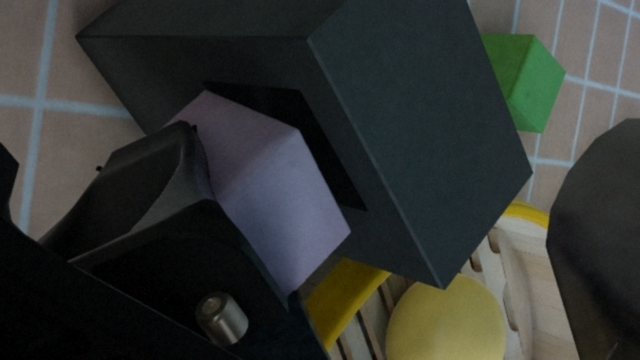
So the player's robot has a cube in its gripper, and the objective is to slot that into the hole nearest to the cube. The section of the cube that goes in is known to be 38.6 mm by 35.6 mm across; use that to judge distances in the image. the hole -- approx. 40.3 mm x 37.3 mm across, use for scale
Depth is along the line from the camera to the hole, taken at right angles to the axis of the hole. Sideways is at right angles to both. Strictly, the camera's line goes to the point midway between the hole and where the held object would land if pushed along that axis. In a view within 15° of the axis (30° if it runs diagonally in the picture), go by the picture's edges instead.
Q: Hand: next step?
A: Tilt the cube's rear end 4° nearer to the camera, pivoting on its leading end. Turn it 8° anticlockwise, as seen from its rear end. Move the cube 1.8 mm to the left and 2.5 mm nearer to the camera. Then guide it straight in.
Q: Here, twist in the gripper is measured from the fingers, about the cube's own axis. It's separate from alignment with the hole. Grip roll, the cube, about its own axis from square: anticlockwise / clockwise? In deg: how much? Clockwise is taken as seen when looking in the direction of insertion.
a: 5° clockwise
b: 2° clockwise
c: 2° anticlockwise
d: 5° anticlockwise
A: a
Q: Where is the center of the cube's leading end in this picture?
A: (278, 158)
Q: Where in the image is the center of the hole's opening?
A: (282, 144)
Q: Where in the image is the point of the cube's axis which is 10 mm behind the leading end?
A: (250, 185)
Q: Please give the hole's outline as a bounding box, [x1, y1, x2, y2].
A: [199, 80, 369, 212]
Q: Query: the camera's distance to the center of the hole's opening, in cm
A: 18.3 cm
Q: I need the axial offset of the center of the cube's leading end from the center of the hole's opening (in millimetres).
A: 2.2
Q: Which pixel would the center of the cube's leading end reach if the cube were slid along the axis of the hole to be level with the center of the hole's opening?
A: (284, 152)
